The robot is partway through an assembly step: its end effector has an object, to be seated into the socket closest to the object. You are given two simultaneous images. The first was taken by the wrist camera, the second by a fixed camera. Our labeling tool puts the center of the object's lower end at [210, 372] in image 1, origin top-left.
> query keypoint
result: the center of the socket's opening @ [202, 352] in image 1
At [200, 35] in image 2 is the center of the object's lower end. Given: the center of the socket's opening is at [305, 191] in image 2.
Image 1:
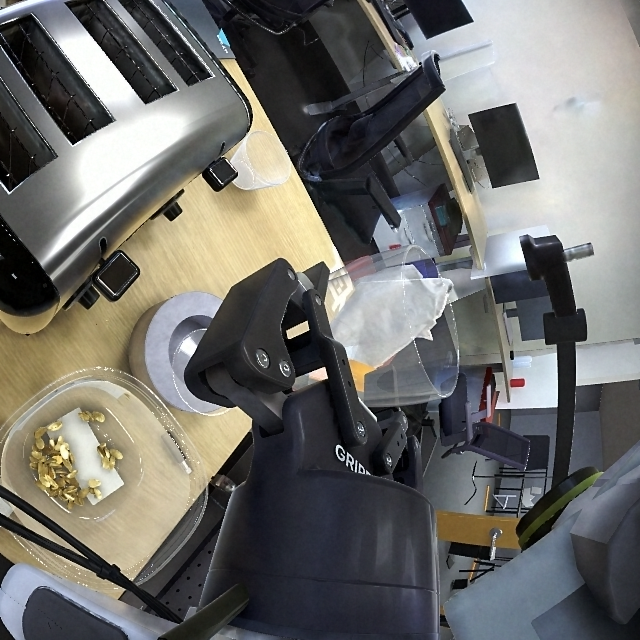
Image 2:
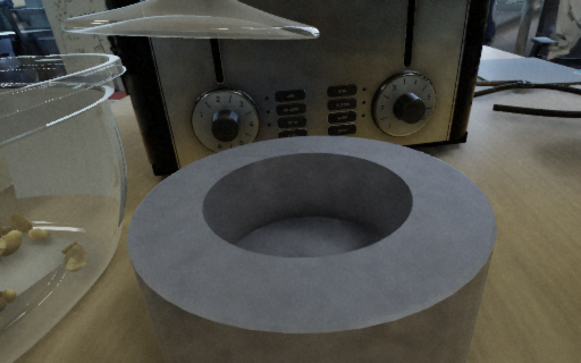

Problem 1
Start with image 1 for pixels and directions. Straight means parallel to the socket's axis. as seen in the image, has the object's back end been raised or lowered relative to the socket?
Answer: it's been raised.
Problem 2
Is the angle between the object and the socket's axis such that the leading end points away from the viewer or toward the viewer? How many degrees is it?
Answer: 1 degree toward
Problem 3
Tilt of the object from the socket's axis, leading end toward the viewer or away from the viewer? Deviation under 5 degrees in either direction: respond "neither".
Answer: neither
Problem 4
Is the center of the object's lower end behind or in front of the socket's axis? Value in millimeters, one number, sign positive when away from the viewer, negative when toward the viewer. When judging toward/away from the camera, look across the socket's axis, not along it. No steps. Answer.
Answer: -26.1
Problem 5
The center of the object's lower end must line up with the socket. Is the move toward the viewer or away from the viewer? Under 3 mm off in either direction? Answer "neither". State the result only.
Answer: Away
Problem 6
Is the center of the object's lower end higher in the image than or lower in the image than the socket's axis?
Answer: Lower
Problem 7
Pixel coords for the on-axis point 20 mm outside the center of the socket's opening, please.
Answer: [211, 351]
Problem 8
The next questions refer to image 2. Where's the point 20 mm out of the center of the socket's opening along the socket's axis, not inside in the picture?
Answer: [303, 145]
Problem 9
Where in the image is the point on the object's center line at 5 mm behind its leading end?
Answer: [199, 18]
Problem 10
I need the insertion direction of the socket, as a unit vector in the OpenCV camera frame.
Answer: [0.06, 0.89, 0.45]
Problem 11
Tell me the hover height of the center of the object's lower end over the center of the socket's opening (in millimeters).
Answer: 60.4
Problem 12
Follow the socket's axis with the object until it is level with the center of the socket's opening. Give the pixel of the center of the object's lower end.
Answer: [226, 192]
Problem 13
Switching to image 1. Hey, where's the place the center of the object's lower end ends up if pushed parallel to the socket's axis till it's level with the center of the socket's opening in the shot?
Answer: [181, 371]
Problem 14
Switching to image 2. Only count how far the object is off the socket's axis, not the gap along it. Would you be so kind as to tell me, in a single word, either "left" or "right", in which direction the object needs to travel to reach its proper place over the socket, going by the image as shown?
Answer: right
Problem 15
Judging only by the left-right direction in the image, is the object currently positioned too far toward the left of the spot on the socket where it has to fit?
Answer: Yes
